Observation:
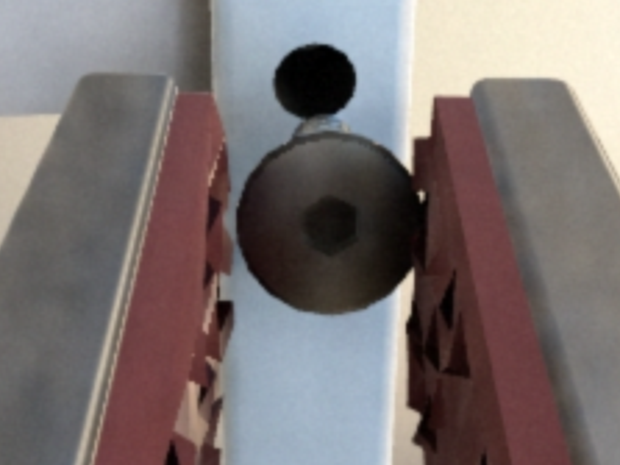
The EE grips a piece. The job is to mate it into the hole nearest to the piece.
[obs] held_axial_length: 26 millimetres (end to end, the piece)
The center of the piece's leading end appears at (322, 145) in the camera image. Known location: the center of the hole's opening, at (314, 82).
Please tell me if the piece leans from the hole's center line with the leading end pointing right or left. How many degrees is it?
1.0° right
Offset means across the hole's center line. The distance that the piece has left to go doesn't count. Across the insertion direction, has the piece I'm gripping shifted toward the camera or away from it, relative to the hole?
It has shifted away from the camera.
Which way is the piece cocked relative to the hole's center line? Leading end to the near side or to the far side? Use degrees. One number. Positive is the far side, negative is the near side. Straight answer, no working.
18.3
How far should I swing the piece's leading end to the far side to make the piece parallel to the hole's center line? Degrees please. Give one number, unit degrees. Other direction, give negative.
-18.3
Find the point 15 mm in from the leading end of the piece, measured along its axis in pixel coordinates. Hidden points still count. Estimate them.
(326, 186)
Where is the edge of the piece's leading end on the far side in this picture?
(329, 176)
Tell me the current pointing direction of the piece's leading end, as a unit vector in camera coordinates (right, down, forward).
[0.03, -0.20, 0.98]
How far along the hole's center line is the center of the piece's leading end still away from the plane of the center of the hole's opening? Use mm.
5.4 mm
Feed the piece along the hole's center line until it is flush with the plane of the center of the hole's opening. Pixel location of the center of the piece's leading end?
(315, 113)
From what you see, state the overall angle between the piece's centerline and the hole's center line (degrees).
18.3
